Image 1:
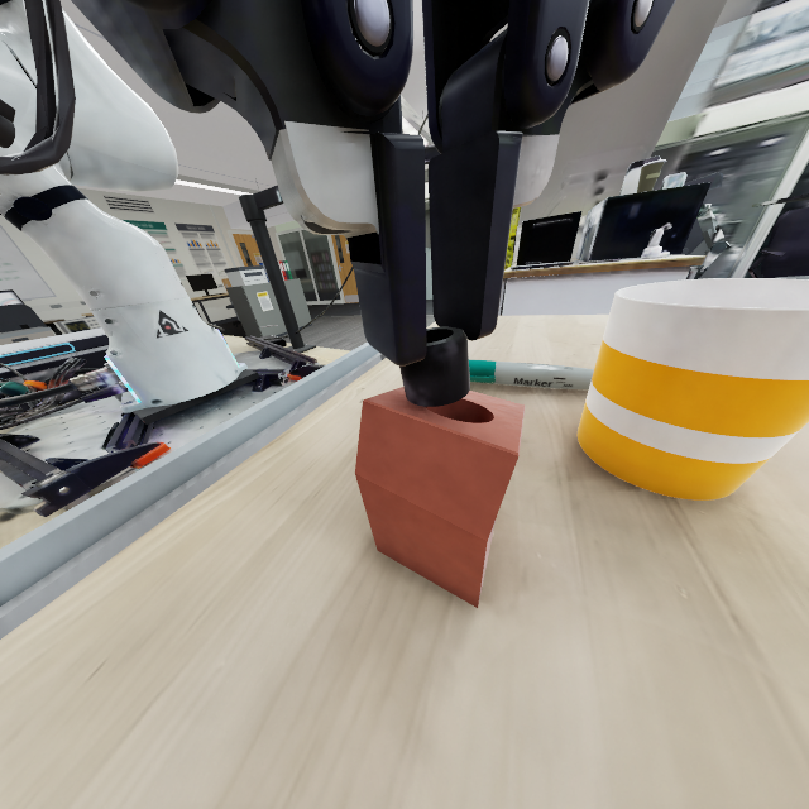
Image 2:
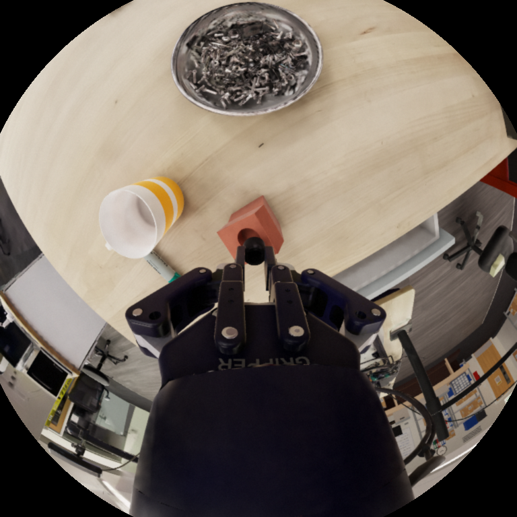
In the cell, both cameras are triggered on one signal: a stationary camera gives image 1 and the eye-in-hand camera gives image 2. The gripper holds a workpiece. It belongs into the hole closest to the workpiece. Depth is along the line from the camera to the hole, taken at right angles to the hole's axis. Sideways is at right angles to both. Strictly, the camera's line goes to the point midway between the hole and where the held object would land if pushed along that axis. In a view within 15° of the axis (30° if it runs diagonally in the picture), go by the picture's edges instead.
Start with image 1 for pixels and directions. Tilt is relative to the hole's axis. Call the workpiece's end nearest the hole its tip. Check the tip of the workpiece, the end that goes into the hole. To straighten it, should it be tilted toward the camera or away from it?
Toward the camera
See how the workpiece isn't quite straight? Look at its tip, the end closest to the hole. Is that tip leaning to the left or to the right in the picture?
Right
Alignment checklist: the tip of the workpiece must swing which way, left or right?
left
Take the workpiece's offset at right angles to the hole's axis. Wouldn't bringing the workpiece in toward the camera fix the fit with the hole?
No
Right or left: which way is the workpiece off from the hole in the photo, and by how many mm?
Left, 7.4 mm
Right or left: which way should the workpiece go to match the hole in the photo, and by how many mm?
Right, 7.4 mm
